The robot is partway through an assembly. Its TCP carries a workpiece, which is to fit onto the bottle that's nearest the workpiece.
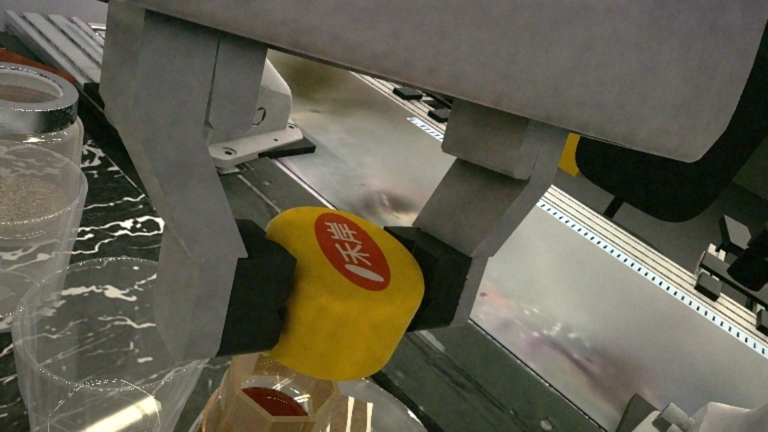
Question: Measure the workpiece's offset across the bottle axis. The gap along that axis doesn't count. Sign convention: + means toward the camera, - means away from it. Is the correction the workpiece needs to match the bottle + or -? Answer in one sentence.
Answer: The correction is -.

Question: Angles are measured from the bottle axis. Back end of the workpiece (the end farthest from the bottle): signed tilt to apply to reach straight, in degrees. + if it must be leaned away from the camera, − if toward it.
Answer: -4°

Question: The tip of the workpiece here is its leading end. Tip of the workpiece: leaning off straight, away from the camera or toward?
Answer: Toward

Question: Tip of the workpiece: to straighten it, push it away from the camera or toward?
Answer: Away
